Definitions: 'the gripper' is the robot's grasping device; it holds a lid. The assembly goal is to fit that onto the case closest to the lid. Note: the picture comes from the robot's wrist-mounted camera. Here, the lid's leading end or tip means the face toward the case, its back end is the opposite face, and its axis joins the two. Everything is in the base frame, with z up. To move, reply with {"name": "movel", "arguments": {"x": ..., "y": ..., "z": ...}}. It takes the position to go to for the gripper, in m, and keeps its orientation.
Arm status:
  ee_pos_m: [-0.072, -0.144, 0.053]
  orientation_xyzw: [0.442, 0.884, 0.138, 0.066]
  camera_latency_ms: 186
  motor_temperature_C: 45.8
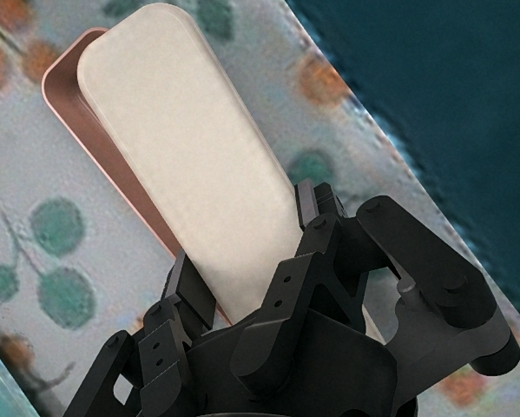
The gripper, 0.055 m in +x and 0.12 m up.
{"name": "movel", "arguments": {"x": -0.017, "y": -0.144, "z": 0.173}}

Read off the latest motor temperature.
45.8 C
